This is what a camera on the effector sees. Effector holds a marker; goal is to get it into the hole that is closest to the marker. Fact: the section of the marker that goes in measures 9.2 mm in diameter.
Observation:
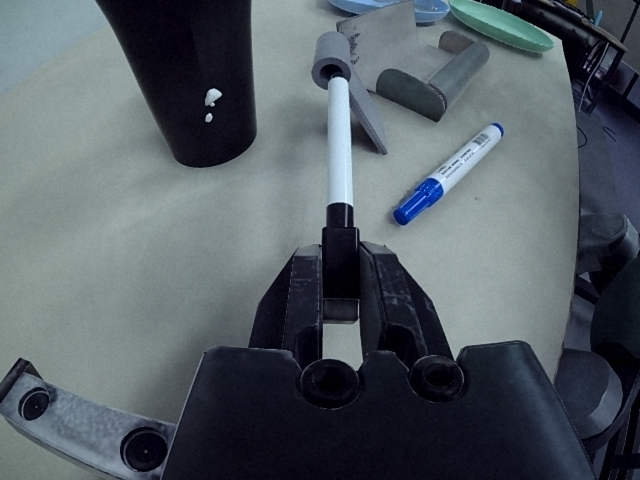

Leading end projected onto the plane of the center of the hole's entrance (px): [338, 71]
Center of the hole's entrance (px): [331, 74]
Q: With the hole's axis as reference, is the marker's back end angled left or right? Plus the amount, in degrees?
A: Right, 1°
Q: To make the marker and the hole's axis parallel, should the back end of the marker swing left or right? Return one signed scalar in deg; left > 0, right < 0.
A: 1
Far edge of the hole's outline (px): [331, 84]
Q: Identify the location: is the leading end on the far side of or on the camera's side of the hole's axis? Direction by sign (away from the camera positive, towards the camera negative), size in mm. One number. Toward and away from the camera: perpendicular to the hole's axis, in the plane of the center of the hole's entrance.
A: -2
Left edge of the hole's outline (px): [319, 74]
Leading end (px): [338, 77]
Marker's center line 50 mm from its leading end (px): [339, 159]
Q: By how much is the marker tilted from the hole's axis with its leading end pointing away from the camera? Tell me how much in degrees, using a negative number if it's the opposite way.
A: -11
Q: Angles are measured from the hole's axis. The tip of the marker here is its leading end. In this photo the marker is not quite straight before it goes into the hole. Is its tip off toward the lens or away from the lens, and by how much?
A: Toward the lens, 11°
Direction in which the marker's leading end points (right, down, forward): [0.02, -0.93, 0.37]
